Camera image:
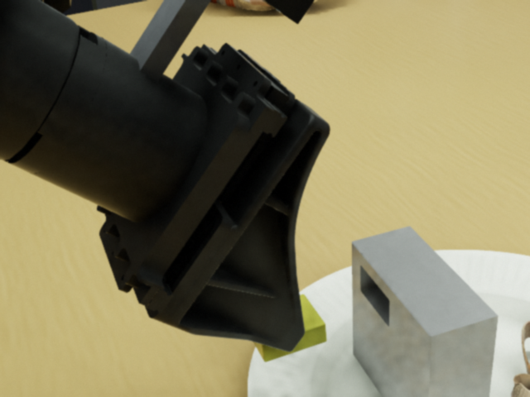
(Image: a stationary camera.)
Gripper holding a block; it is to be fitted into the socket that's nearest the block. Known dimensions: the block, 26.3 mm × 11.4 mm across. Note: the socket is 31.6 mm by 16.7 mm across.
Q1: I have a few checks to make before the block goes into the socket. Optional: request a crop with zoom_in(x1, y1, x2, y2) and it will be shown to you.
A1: zoom_in(290, 230, 420, 360)
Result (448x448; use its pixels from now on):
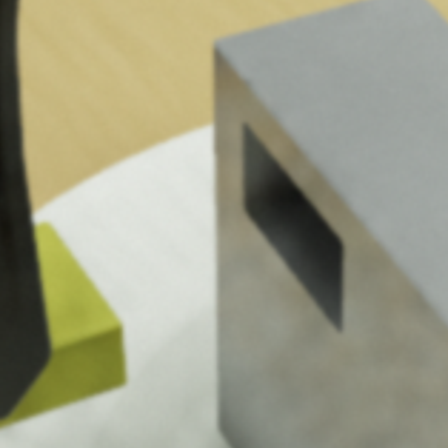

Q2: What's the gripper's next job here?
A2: Shift the block 2 mm toward the top of the picture. Then slide it straight in.
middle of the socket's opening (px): (291, 225)
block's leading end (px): (88, 300)
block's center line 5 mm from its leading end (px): (55, 311)
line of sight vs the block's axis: 75°
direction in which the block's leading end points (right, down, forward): [0.93, -0.26, 0.25]

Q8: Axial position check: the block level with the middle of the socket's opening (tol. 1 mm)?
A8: no
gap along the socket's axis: 32 mm
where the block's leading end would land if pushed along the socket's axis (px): (295, 240)
